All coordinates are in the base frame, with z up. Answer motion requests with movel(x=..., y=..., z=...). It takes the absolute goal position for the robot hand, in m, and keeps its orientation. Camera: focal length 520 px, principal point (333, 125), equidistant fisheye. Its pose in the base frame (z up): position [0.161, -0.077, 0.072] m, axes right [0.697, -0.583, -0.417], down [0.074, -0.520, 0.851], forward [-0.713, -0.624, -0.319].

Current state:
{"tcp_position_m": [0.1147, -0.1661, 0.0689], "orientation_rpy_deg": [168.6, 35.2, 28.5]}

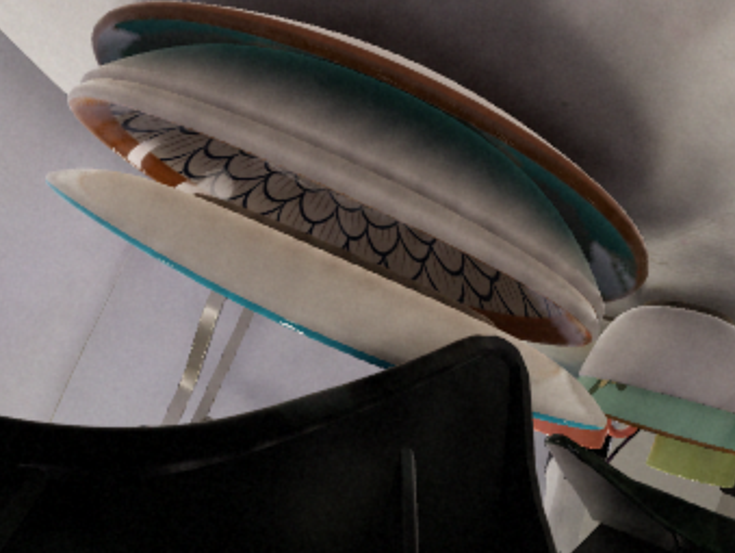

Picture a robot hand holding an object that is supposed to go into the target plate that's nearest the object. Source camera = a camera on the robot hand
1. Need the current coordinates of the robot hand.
[0.1147, -0.1661, 0.0689]
